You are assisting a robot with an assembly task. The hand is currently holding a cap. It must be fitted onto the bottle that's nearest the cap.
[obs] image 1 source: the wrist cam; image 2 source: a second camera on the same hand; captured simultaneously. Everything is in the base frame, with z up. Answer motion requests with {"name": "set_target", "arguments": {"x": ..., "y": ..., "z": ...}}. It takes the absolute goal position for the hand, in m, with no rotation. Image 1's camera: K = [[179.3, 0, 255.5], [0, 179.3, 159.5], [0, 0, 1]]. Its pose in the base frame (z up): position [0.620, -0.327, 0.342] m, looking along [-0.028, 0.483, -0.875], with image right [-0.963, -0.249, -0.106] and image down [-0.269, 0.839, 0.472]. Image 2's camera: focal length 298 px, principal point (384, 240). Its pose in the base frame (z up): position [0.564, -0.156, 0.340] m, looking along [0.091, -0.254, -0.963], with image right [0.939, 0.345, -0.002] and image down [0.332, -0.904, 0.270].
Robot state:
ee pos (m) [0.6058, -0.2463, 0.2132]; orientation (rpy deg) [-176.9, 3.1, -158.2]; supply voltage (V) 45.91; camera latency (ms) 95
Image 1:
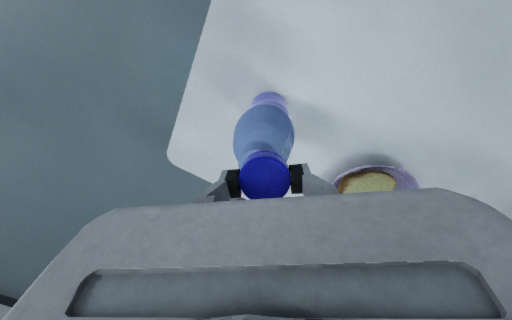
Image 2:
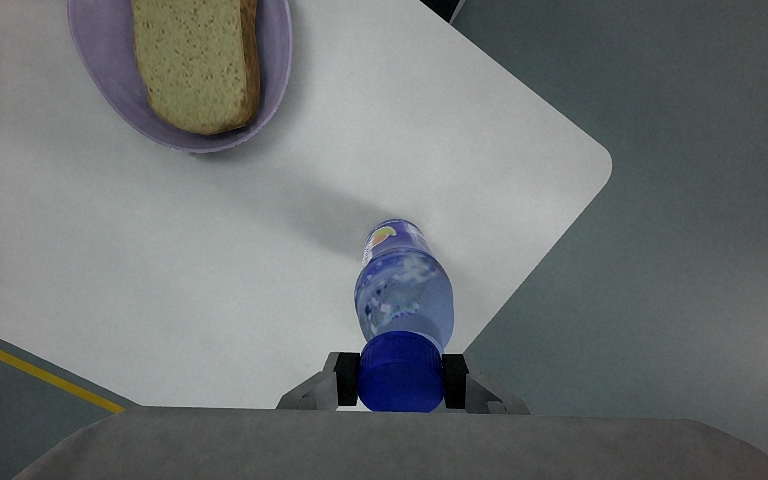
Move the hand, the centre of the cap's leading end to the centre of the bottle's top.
{"name": "set_target", "arguments": {"x": 0.6128, "y": -0.2466, "z": 0.2089}}
